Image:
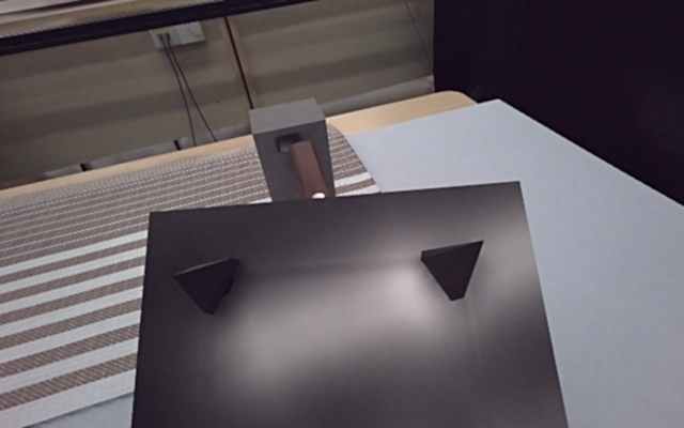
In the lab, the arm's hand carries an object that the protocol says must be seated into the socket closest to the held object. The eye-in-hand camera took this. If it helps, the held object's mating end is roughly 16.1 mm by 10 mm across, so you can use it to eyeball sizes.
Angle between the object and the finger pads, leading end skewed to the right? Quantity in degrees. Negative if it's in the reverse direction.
-15
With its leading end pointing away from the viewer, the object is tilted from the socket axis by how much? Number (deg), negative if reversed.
-1
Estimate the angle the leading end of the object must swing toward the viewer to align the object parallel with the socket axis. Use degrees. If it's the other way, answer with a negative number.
-1
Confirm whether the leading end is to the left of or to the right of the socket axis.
right
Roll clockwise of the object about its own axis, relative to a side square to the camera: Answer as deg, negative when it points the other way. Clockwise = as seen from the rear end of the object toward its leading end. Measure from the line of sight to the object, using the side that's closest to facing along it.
6
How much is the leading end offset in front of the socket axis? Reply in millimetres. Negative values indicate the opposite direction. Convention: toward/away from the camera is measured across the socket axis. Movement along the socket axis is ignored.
0
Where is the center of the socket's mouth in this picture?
[289, 142]
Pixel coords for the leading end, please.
[300, 147]
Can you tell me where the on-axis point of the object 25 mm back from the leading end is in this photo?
[307, 168]
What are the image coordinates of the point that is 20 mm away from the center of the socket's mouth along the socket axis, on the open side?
[294, 157]
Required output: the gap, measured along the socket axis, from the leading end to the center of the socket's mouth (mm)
12
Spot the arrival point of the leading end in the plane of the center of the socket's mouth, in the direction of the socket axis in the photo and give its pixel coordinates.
[298, 139]
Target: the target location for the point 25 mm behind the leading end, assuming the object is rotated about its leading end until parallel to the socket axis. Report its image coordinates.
[307, 167]
